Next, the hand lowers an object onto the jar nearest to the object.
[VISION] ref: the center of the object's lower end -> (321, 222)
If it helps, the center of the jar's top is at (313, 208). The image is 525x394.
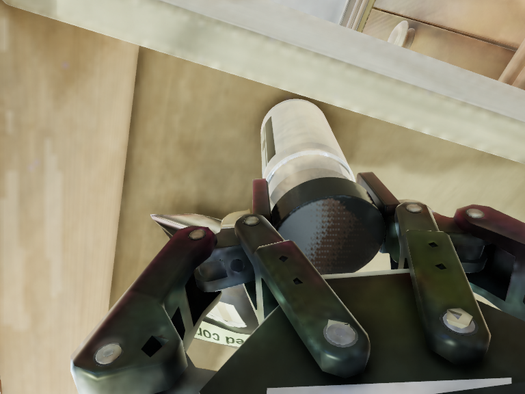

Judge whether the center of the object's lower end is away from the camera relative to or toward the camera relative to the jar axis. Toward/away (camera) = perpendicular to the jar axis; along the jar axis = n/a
away
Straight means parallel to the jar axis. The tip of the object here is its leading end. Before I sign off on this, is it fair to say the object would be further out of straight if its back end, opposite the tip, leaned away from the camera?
Yes
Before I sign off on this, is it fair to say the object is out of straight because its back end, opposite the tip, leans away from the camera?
Yes
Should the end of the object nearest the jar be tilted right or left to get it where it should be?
right
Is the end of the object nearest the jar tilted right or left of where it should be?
left
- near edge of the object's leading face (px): (311, 179)
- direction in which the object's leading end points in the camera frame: [-0.09, -0.58, 0.81]
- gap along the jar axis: 7.7 mm
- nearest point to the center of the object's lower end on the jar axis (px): (315, 219)
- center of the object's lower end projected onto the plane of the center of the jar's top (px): (318, 211)
